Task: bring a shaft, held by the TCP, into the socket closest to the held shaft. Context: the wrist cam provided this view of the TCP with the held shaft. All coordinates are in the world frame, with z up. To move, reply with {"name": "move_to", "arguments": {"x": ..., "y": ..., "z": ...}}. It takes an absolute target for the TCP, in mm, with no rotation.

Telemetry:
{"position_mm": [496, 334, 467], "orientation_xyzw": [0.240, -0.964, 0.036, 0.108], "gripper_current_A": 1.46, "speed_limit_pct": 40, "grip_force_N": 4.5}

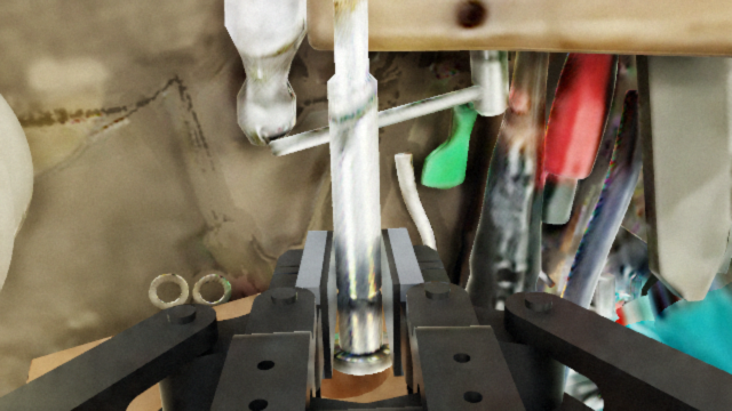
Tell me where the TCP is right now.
[496, 334, 467]
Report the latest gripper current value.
1.46 A
